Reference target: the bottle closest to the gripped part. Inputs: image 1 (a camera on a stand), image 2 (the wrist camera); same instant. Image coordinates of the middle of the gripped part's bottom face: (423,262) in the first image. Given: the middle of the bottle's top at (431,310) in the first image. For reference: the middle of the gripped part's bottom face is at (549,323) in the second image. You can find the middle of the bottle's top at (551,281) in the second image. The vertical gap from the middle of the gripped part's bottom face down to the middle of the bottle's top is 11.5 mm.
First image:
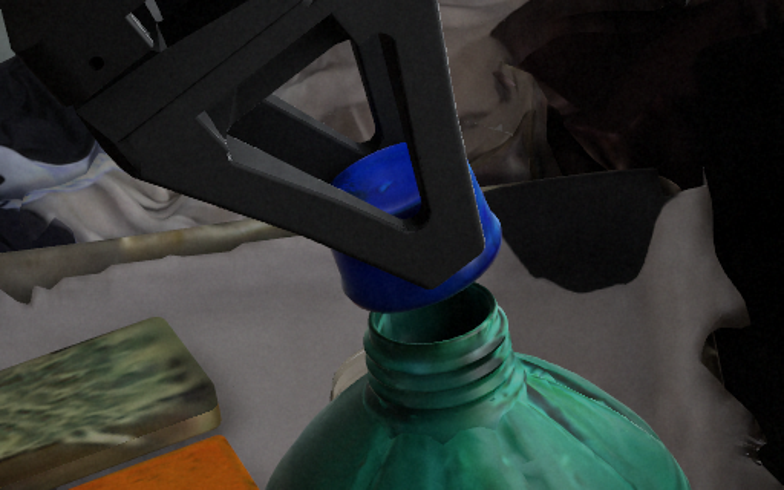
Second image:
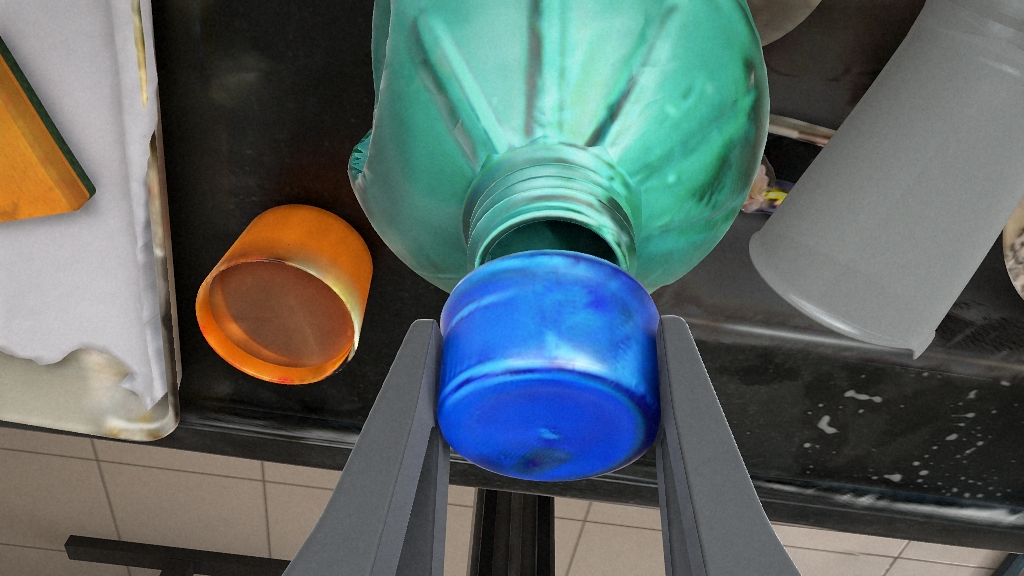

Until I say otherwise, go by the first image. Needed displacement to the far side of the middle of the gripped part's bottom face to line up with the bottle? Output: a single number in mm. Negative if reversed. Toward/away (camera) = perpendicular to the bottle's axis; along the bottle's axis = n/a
0
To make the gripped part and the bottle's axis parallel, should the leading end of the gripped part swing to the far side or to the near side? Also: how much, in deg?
1° to the near side
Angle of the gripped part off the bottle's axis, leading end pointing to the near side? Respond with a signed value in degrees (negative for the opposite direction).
-1
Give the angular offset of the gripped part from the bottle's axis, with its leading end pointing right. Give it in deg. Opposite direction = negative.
12
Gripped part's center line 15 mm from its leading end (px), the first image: (398,203)
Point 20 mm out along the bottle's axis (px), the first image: (418,227)
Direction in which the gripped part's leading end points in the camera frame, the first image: [0.35, 0.80, 0.49]
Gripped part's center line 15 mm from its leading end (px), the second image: (548,402)
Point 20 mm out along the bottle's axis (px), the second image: (552,358)
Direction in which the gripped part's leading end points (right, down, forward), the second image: [0.04, -0.75, 0.66]
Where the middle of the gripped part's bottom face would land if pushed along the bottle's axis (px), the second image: (549,281)
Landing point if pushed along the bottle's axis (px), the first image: (431,309)
